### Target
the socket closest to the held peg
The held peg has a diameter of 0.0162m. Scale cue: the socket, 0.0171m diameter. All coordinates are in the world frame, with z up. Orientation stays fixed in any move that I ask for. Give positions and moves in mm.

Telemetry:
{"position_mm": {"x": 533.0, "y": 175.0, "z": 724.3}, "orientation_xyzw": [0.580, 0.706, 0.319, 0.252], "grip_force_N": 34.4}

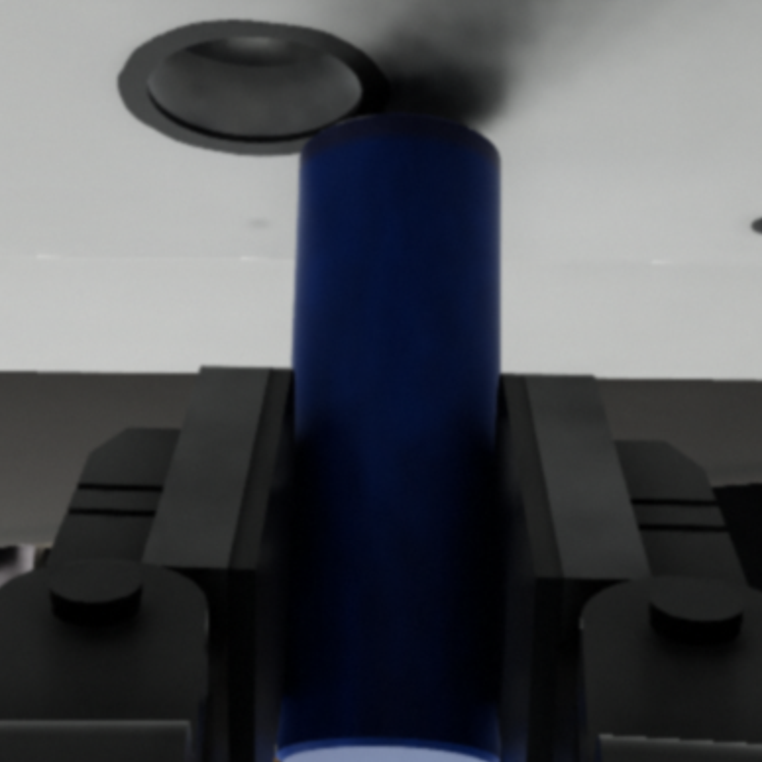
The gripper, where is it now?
{"x": 533.0, "y": 175.0, "z": 724.3}
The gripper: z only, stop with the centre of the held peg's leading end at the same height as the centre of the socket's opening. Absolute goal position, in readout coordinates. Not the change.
{"x": 533.0, "y": 175.0, "z": 720.5}
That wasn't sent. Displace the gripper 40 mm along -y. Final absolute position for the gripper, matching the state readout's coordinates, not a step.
{"x": 533.0, "y": 135.0, "z": 724.3}
